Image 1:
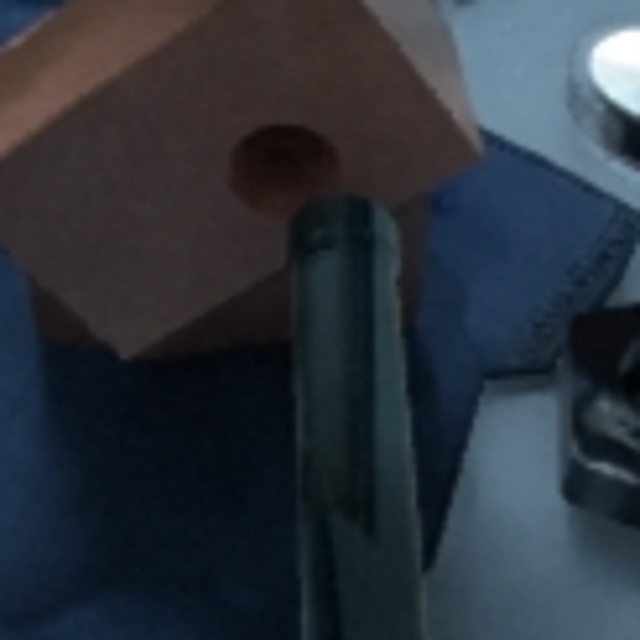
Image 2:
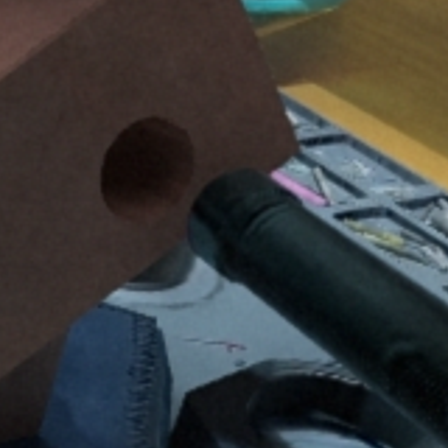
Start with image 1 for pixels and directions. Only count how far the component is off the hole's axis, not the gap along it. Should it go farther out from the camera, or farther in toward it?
Farther in toward the camera, 3 mm.

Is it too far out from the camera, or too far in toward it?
Too far out from the camera, 3 mm.

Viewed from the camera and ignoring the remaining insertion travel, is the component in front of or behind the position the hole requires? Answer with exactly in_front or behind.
behind

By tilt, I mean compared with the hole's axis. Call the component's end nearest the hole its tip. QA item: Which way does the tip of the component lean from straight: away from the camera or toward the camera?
The tip leans 8° toward the camera.

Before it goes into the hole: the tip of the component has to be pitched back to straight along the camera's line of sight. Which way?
Away from the lens

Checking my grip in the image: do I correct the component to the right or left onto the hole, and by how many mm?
Left, 5 mm
